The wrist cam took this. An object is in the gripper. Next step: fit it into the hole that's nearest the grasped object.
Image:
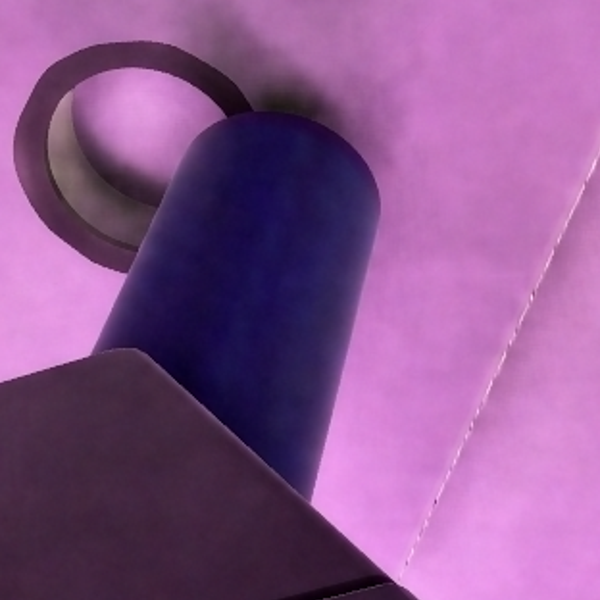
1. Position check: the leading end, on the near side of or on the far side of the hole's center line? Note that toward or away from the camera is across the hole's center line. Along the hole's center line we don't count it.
near side
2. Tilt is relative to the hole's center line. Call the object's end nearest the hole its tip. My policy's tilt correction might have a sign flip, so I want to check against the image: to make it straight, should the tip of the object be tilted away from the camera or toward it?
The tip should be tilted away from the camera.
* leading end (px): (277, 197)
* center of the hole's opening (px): (143, 164)
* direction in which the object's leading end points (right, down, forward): [0.29, -0.55, 0.78]
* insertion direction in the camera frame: [0.27, -0.46, 0.84]
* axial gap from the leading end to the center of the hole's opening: 4.2 mm
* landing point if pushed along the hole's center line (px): (286, 172)
